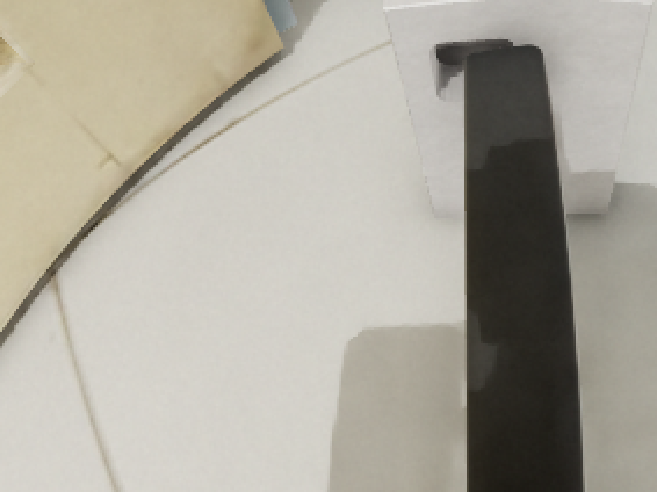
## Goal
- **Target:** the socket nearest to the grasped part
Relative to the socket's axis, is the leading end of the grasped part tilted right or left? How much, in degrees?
1° right

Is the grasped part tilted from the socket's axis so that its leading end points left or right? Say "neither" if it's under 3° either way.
neither

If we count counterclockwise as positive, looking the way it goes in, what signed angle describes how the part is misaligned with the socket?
9°

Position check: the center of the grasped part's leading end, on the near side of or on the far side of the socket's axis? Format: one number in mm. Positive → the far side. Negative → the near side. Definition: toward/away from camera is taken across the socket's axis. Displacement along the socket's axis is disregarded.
0.0

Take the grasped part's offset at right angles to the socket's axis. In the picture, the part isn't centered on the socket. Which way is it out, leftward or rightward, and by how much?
Rightward, 9.4 mm

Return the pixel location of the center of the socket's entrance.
(475, 71)

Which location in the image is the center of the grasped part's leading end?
(507, 75)

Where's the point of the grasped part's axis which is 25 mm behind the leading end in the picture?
(512, 129)

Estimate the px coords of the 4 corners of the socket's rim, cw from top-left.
(427, 44), (516, 38), (518, 98), (437, 103)

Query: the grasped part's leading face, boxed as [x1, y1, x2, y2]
[460, 41, 551, 106]

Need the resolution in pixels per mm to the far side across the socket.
2.4

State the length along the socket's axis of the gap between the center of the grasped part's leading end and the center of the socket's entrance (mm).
2.9

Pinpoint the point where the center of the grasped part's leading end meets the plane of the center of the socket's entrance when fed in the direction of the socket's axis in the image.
(507, 69)

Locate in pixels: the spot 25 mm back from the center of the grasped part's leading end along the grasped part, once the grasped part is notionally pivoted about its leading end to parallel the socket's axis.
(513, 130)

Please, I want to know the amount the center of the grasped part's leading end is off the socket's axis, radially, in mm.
9.4
